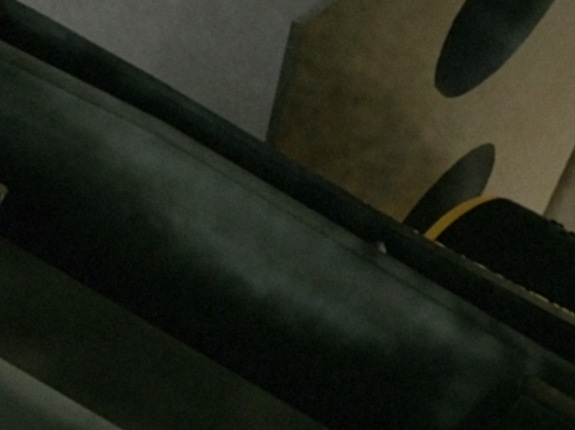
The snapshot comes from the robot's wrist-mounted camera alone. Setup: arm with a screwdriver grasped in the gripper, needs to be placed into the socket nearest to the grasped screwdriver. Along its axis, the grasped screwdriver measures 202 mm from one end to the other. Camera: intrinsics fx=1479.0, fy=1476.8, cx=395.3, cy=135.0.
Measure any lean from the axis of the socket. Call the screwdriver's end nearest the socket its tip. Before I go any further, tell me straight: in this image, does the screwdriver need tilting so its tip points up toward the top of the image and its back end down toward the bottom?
No

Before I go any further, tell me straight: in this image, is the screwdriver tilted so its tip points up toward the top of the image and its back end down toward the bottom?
Yes

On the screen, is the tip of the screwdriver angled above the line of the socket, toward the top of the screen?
Yes

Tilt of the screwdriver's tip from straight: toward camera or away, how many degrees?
Away, 11.8°
